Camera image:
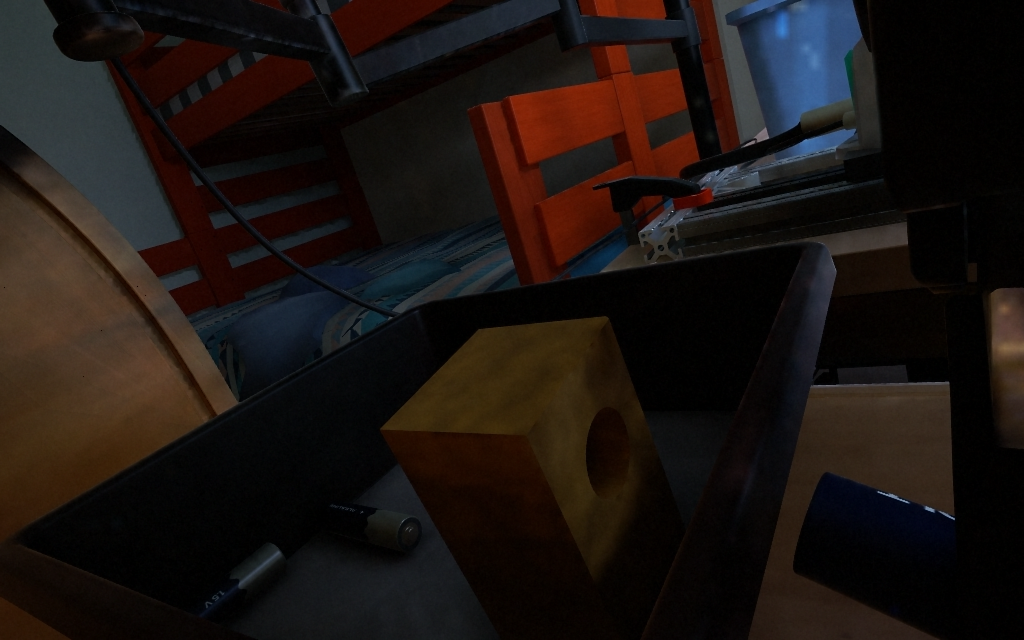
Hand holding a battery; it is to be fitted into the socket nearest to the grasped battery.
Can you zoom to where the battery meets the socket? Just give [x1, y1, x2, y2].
[440, 100, 980, 640]
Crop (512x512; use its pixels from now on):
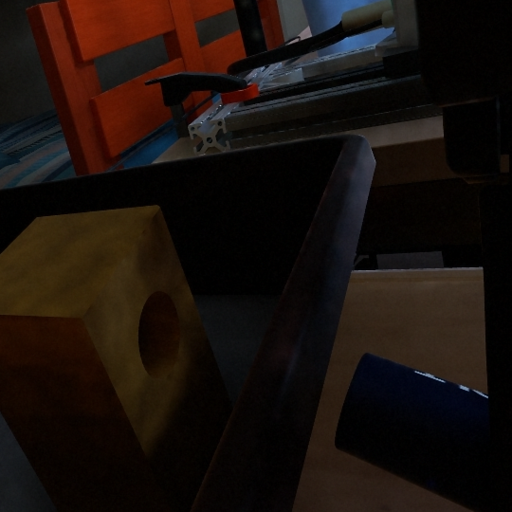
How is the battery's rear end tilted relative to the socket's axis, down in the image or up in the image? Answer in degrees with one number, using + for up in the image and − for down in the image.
-18
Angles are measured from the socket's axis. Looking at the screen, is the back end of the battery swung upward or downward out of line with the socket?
downward
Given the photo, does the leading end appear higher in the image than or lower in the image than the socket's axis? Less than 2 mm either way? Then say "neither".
lower
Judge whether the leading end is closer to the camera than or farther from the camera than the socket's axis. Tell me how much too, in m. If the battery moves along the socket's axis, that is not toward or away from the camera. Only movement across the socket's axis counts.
farther, 0.0026 m
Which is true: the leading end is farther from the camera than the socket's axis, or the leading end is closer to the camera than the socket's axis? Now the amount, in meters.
farther, 0.0026 m
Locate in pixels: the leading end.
(349, 399)
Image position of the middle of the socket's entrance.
(160, 335)
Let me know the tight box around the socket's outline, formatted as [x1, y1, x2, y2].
[138, 291, 180, 380]
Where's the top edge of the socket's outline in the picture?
(162, 291)
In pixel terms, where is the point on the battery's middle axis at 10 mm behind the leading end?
(432, 432)
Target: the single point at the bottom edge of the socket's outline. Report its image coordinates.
(158, 380)
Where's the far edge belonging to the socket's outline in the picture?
(179, 337)
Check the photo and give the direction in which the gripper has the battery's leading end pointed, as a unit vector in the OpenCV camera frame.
[-0.78, -0.24, 0.58]
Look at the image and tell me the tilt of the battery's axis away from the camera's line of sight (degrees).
85°
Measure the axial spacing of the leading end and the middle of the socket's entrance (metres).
0.0288 m
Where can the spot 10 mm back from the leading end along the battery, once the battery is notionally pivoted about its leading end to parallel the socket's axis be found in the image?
(434, 408)
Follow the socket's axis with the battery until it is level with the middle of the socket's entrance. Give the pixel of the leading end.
(166, 378)
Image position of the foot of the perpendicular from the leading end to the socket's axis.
(343, 345)
